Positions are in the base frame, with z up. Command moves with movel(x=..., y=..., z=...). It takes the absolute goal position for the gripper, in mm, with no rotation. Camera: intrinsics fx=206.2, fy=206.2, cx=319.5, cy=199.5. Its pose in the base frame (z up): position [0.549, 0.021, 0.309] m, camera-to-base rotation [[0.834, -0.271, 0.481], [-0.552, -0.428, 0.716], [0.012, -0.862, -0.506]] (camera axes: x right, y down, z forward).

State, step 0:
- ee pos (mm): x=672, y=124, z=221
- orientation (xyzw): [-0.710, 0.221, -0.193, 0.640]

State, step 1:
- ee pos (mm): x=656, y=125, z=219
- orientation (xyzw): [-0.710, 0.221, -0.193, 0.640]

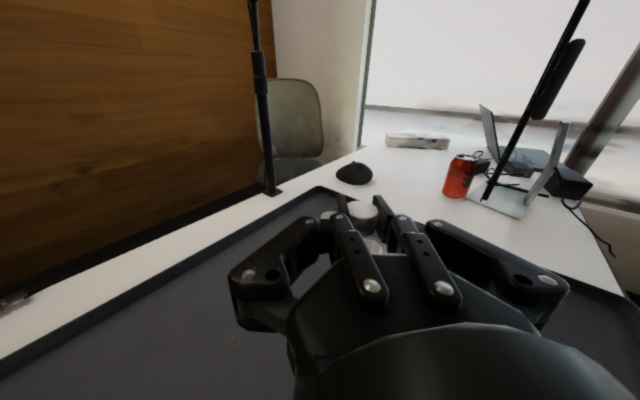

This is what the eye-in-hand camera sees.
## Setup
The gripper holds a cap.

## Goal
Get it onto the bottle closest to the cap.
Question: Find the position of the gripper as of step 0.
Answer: x=672, y=124, z=221

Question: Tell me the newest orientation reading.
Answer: [-0.710, 0.221, -0.193, 0.640]
